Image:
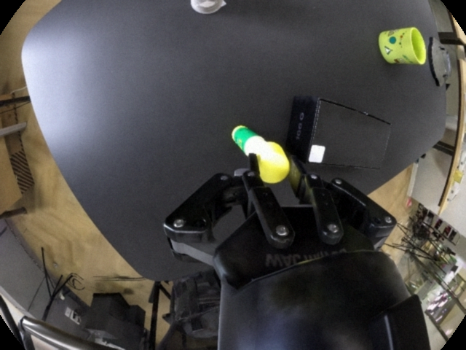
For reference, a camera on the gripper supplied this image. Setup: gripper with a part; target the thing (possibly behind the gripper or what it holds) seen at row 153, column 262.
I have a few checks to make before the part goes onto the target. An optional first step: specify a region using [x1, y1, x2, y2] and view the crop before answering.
[200, 100, 300, 200]
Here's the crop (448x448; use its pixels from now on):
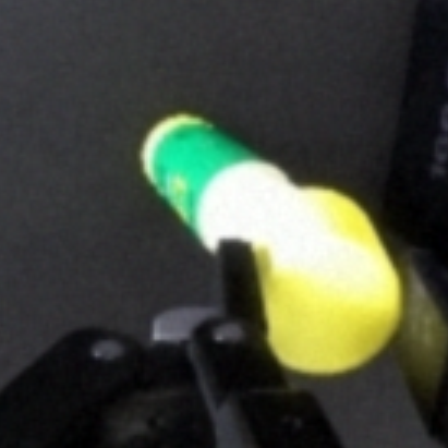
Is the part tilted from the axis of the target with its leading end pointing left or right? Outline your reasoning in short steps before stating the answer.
Leading end at [309, 251]
20 mm back along its center line: [322, 290]
If it were straight, that would be at [342, 281]
The difference has a component of 18.6 px left
At about 4.47 px/mm, that's 18.6 / 4.47 = 4.2 mm
Its back end leans asin(4.2 / 20) = 12° that way, so its leading end points right
Answer: right
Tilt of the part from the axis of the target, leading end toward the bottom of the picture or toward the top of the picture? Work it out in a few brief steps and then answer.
Leading end at [309, 251]
20 mm back along its center line: [322, 290]
If it were straight, that would be at [342, 281]
The difference has a component of 9.6 px toward the bottom of the picture
At about 4.58 px/mm, that's 9.6 / 4.58 = 2.1 mm
Its back end leans asin(2.1 / 20) = 6° that way, so its leading end points toward the top of the picture
Answer: up
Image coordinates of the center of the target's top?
[277, 240]
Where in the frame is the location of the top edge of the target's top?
[280, 191]
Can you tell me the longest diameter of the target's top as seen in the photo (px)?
99
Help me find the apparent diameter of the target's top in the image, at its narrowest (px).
89
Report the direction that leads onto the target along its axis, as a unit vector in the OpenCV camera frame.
[-0.18, -0.39, 0.90]
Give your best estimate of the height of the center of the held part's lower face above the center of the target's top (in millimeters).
19.3
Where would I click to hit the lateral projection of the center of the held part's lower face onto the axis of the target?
[304, 264]
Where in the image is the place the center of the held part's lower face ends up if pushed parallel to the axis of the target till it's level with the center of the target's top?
[281, 228]
